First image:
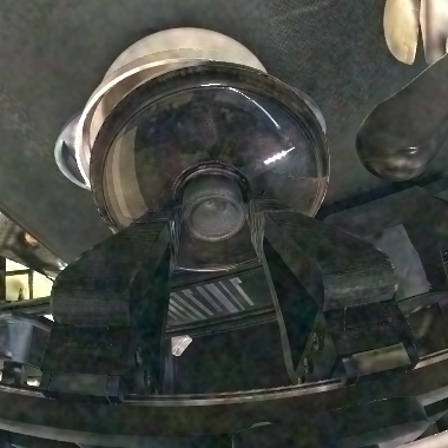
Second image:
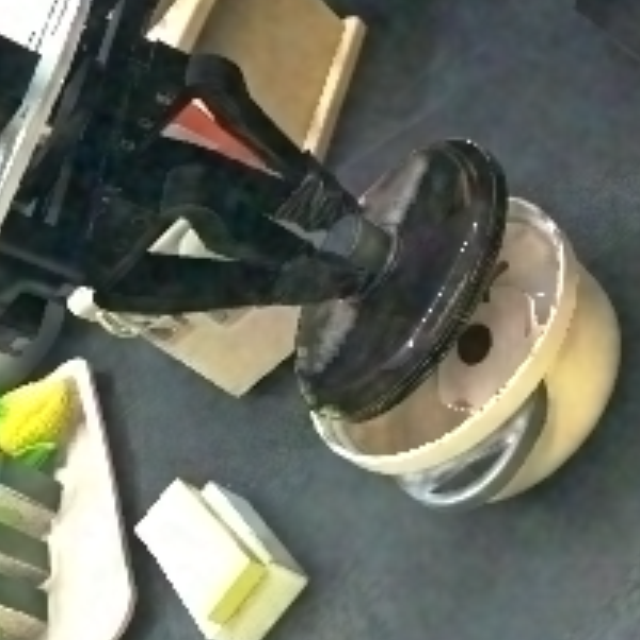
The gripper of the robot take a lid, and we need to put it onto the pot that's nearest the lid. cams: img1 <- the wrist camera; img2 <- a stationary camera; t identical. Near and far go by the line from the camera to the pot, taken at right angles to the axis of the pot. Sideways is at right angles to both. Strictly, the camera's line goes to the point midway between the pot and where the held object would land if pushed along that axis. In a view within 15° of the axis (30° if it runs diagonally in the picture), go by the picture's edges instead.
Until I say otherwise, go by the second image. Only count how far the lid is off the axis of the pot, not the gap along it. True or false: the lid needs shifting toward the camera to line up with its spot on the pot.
True
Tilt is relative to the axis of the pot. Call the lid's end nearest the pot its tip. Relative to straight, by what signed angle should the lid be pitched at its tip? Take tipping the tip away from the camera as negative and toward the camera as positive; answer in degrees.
-7°
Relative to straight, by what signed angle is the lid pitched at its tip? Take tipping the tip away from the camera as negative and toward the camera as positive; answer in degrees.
+7°
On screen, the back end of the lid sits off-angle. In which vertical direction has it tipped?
Down
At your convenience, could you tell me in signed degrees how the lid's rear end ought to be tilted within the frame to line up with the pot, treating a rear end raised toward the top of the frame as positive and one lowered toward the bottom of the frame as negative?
+12°
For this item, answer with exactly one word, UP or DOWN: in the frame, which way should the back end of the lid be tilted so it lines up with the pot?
UP
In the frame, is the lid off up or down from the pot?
up
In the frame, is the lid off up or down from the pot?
up
